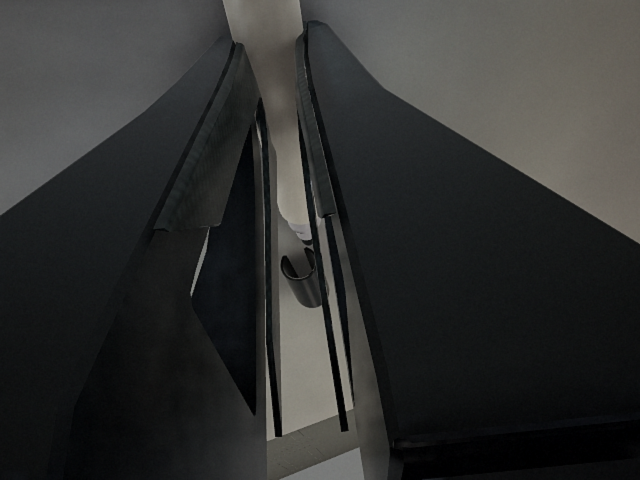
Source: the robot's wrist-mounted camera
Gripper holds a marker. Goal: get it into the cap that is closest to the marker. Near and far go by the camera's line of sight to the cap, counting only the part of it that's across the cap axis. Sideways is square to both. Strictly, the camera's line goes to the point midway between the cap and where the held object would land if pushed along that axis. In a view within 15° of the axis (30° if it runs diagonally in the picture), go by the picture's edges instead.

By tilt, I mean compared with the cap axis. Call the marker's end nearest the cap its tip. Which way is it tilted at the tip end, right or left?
left
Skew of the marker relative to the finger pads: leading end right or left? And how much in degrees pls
0°
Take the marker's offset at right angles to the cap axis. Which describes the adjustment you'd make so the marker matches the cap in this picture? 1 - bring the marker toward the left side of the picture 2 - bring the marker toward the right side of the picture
1
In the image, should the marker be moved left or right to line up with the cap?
Left
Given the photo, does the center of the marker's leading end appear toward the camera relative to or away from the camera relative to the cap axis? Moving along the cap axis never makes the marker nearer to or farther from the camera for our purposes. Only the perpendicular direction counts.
Away
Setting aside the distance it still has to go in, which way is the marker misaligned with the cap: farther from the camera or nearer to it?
Farther
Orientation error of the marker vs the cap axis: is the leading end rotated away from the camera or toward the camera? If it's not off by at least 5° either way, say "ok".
ok
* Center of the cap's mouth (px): (298, 262)
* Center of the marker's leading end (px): (309, 244)
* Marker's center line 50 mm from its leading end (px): (285, 124)
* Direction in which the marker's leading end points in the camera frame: [0.07, 0.46, 0.88]
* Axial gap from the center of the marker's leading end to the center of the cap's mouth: 2.9 mm
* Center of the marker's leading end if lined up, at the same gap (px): (296, 258)
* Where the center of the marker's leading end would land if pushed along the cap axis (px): (311, 248)
